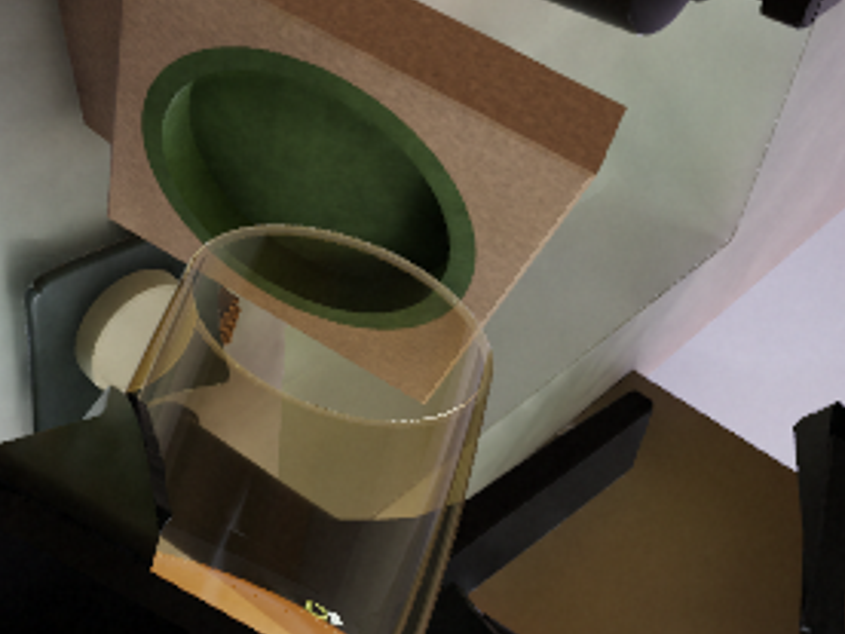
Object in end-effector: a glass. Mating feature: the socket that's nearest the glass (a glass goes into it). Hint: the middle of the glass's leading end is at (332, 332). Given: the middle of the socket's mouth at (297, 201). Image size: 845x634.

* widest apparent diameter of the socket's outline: 325 px
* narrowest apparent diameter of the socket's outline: 190 px
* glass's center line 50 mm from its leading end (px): (256, 543)
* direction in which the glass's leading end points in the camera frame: [0.33, -0.70, 0.64]
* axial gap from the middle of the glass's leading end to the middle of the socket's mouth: 15.9 mm
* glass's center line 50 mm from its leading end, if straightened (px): (217, 526)

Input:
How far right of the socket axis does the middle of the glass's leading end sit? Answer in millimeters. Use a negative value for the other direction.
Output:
22.5

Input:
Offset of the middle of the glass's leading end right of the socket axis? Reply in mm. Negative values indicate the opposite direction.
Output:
22.5

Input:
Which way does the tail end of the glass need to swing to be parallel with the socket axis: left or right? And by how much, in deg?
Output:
left, 9°

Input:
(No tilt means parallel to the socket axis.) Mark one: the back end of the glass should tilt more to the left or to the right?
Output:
left

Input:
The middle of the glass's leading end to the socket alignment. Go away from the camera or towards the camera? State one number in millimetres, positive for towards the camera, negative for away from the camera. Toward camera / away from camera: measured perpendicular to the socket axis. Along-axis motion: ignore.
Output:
12.6

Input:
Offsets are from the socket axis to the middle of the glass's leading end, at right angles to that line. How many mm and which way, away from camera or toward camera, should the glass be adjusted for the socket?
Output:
12.6 mm toward the camera.

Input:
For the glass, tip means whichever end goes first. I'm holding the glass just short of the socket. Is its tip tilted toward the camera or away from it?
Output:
Away from the camera.

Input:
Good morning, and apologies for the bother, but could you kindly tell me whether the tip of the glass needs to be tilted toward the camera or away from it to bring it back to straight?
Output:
Toward
